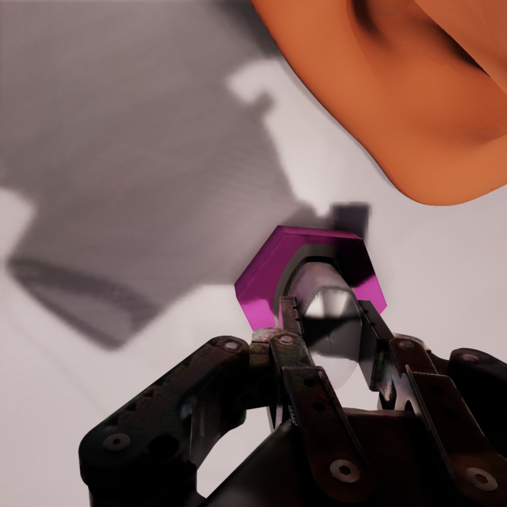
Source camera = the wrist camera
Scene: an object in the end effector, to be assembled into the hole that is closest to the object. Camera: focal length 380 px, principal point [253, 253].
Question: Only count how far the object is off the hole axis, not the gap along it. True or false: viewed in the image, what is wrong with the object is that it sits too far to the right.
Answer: False
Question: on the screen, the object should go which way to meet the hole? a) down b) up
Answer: a
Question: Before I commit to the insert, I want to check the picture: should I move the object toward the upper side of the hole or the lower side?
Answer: Move it toward the lower side in the picture.
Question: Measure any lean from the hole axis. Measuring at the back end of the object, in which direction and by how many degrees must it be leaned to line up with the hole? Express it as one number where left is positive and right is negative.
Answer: -7°
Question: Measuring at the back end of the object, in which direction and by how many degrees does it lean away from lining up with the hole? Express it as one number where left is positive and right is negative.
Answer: +7°
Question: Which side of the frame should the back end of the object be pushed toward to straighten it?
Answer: Right
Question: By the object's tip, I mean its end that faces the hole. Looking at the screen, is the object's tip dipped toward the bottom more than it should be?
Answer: Yes
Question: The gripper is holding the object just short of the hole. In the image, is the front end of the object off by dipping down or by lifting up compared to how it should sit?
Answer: down
